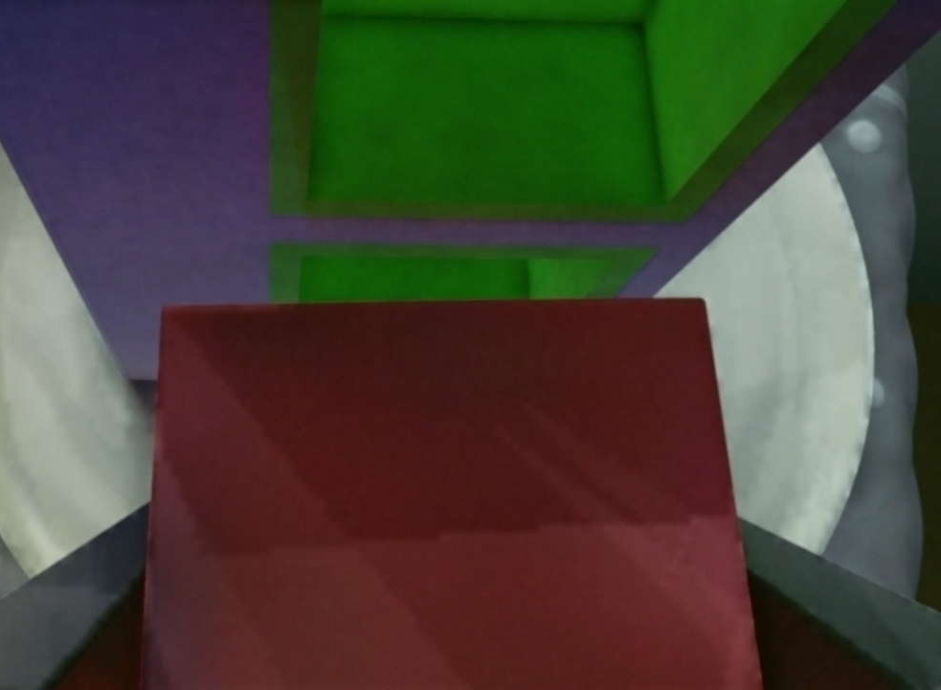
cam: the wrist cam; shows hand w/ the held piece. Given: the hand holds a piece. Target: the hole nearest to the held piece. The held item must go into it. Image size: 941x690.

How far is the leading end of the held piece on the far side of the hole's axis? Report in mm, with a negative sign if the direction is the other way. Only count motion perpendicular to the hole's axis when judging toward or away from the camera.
8.0
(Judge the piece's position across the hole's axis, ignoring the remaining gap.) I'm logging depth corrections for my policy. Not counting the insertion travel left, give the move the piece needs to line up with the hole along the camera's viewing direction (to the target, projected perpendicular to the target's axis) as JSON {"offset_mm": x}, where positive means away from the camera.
{"offset_mm": -8.0}
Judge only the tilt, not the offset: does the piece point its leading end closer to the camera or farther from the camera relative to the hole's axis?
farther
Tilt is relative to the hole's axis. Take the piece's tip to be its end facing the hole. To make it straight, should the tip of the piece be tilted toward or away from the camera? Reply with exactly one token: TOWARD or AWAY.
TOWARD
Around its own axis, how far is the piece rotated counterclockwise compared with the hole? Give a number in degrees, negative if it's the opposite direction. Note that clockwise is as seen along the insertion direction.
5
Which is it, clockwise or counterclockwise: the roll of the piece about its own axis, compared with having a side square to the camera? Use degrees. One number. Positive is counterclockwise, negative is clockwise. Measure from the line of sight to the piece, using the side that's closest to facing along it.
-4
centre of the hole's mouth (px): [535, 104]
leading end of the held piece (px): [415, 381]
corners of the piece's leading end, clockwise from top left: [160, 301], [707, 294], [583, 433], [227, 437]
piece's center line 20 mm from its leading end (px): [421, 558]
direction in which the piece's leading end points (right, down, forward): [0.00, -0.94, 0.33]
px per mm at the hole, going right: 9.0
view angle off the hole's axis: 60°
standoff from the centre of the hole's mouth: 29.6 mm
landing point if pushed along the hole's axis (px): [406, 150]
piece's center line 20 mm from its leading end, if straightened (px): [422, 559]
